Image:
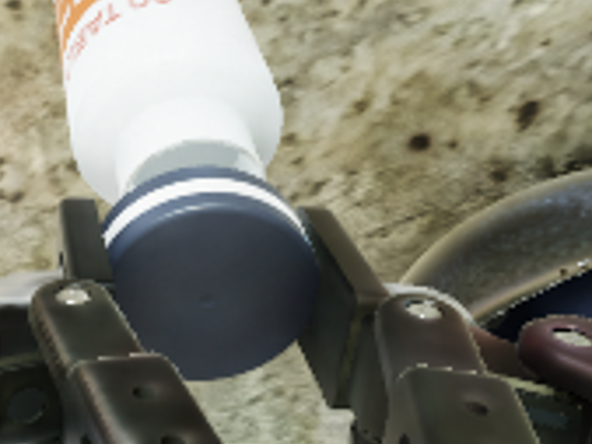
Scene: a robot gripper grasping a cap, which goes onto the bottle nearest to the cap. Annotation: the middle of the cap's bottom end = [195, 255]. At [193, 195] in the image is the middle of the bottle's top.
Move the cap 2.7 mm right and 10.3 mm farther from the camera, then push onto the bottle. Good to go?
Not yet. Tilt the cap's rear end 10 deg farther from the camera, pivoting on its leading end. Then make that move, and slide it straight on.
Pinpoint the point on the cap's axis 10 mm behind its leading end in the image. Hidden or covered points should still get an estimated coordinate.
[204, 286]
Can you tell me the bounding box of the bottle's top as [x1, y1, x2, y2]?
[122, 138, 264, 247]
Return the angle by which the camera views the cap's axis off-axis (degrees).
35 deg
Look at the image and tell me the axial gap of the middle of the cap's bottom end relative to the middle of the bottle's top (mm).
28.5 mm
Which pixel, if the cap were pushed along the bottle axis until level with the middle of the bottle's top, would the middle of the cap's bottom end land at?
[172, 164]
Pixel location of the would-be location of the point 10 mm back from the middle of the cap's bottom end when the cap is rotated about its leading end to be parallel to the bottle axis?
[205, 293]
